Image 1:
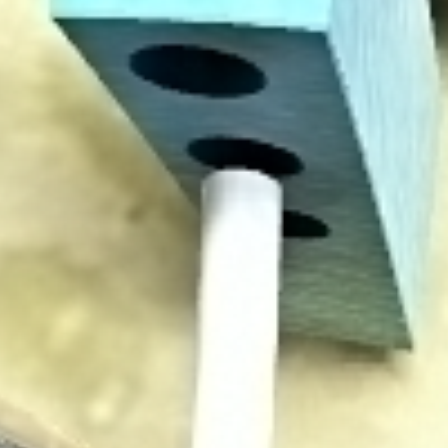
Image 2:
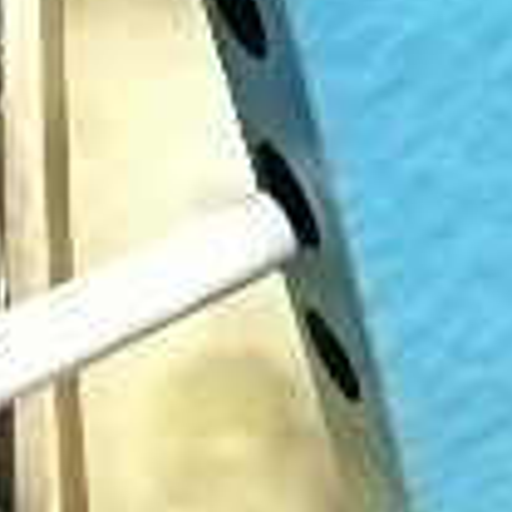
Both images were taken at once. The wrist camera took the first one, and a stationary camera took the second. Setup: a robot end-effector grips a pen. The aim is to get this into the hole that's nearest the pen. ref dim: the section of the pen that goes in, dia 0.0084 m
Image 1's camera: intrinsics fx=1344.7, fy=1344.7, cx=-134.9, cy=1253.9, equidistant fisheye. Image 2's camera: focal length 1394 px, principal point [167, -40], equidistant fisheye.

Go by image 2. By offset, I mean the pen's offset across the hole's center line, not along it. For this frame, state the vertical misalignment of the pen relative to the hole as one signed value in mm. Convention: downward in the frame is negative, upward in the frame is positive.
-2.2 mm
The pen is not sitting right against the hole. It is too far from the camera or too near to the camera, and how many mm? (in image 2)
Too far from the camera, by 2.7 mm.
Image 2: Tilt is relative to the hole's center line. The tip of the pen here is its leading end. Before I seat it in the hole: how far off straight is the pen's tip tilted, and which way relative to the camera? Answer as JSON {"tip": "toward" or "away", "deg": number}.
{"tip": "away", "deg": 7}
